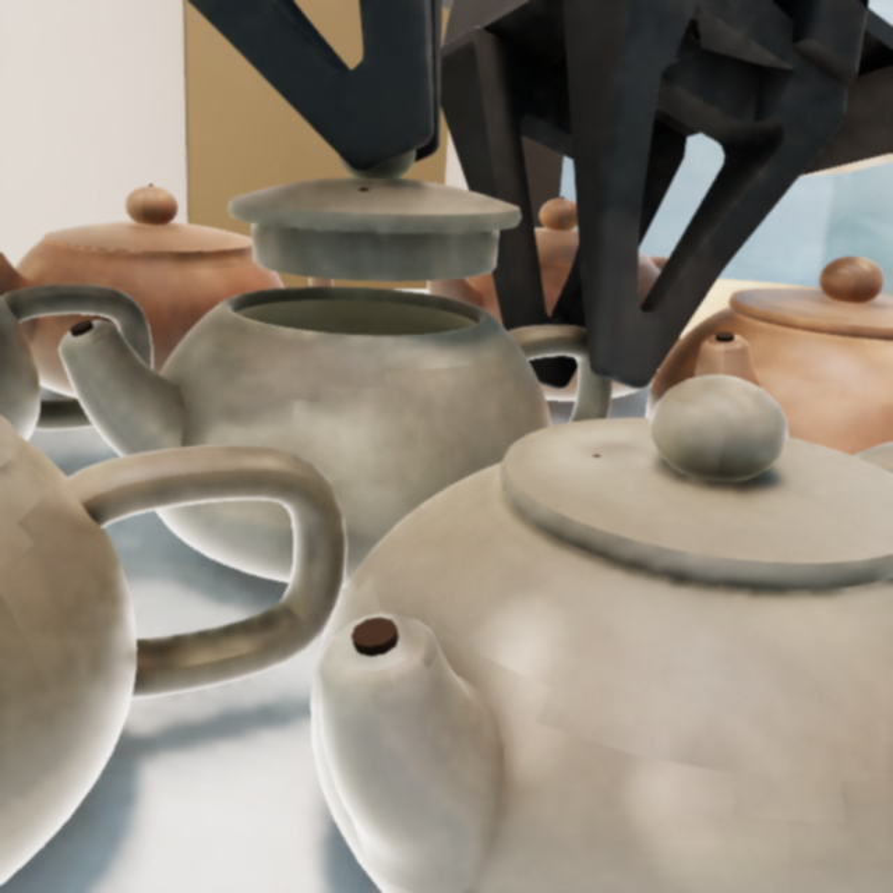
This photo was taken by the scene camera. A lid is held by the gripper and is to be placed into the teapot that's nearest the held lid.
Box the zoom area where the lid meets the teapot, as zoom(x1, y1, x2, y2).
zoom(160, 0, 630, 470)
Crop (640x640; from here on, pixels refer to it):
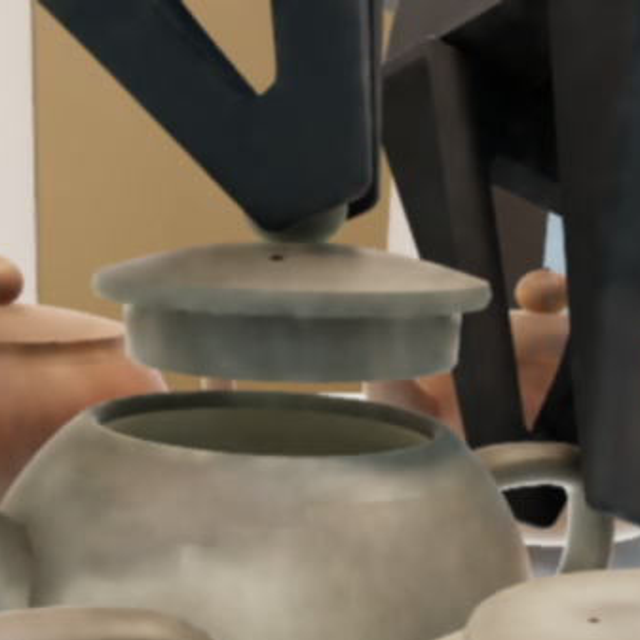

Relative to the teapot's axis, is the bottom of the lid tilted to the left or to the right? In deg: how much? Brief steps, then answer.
Bottom at (293, 359)
10 mm back along its center line: (294, 282)
If it were straight, that would be at (295, 282)
The difference has a component of 1.8 px to the left
At about 7.71 px/mm, that's 1.8 / 7.71 = 0.2 mm
Its rear end leans asin(0.2 / 10) = 1° that way, so its bottom points to the right
=> 1° right

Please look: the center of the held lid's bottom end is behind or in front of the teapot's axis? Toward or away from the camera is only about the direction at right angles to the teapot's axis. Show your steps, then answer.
Bottom at (293, 359), teapot at (268, 422)
Gap along the axis ≈ 8.9 mm
Pushed straight in, it lands at (290, 426)
Its miss has a component of 3.7 px toward the viewer
Scale that way ≈ 1.34 px/mm
Offset = 3.7 / 1.34 = 2.8 mm
=> in front

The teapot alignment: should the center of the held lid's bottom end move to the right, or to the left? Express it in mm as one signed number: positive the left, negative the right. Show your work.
Bottom at (293, 359), teapot at (268, 422)
Gap along the axis ≈ 8.9 mm
Pushed straight in, it lands at (290, 426)
Its miss has a component of 22.0 px to the right
Scale that way ≈ 7.42 px/mm
Offset = 22.0 / 7.42 = 3.0 mm
=> 3.0

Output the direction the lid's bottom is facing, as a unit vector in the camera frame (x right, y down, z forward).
[-0.03, 0.95, 0.30]
